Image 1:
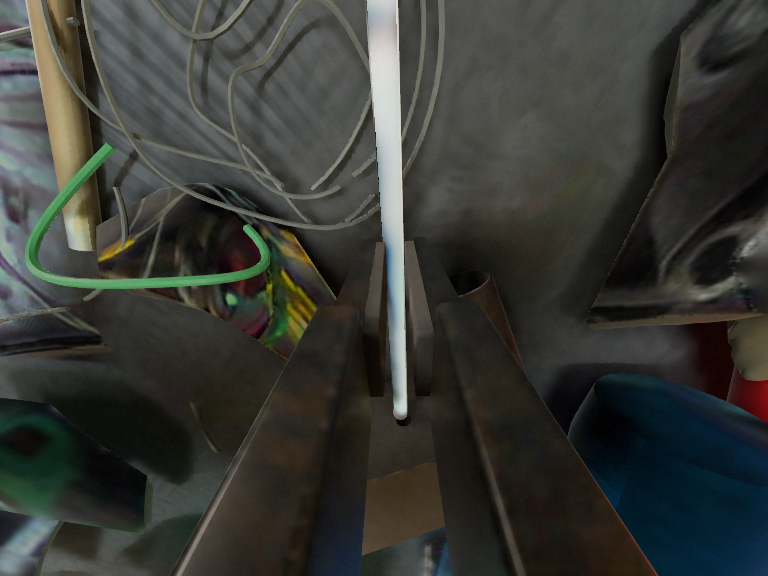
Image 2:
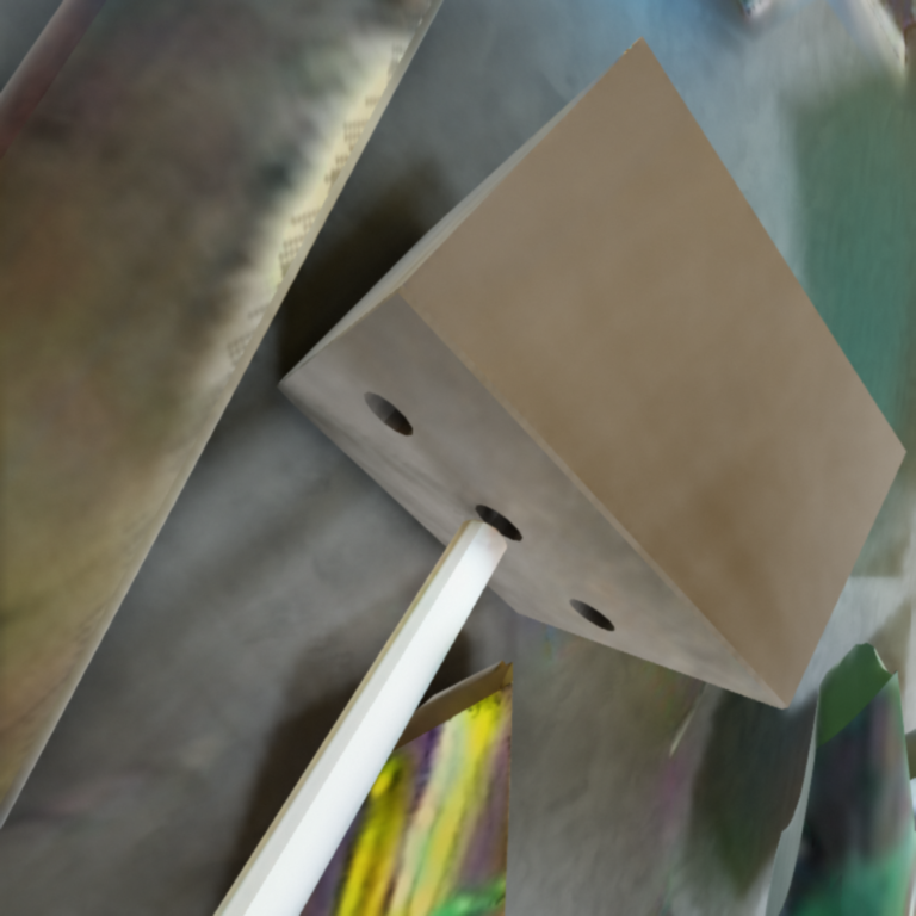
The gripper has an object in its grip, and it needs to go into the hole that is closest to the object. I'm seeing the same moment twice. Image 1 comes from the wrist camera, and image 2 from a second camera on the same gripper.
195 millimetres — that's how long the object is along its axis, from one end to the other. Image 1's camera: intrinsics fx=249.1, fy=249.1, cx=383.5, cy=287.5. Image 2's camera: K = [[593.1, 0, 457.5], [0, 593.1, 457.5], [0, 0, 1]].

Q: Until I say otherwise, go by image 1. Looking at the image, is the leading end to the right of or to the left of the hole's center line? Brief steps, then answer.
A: Leading end at [400, 414], hole at [403, 420]
Gap along the axis ≈ 1.7 mm
Pushed straight in, it lands at [400, 416]
Its miss has a component of 2.4 px to the left
Scale that way ≈ 1.75 px/mm
Offset = 2.4 / 1.75 = 1.4 mm
Final answer: Left
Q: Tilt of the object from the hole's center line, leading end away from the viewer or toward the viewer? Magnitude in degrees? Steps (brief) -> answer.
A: If it were straight, the object would be seen about 46° from end-on
It's seen about 33° from end-on
Its rear end leans 46 - 33 = 13° toward the viewer, so its leading end points away from the viewer
Final answer: Away, 13°
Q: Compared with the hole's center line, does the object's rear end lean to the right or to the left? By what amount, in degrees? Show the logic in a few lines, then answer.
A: Leading end at [400, 414]
50 mm back along its center line: [397, 349]
If it were straight, that would be at [389, 336]
The difference has a component of 6.3 px to the right
At about 2.02 px/mm, that's 6.3 / 2.02 = 3.1 mm
Its rear end leans asin(3.1 / 50) = 4° that way, so its leading end points to the left
Final answer: Right, 4°
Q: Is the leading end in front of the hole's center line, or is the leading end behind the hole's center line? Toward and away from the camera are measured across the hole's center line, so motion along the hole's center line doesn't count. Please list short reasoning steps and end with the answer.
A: Image 1: leading end at [400, 414], hole at [403, 420]
Image 2: leading end at [485, 533], hole at [498, 523]
Let g be the gap along the axis, d the offset away from image 1's camera, and s the offset to the right in image 1
s ≈ -1.3 mm
In image 1 it looks 3.2 mm out along the axis: 0.71 g + 0.7 d = 3.2
In image 2 it looks 2.5 mm out along the axis: 0.96 g + 0.23 d - 0.17 s = 2.5
Solving: g = 1.7 mm, d = 2.9 mm
Final answer: Behind
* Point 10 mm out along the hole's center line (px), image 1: [401, 405]
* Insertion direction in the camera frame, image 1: [0.14, 0.95, 0.28]
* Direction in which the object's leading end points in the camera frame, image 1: [0.06, 0.86, 0.50]
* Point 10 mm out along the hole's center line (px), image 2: [459, 576]
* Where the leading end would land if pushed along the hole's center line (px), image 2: [491, 525]
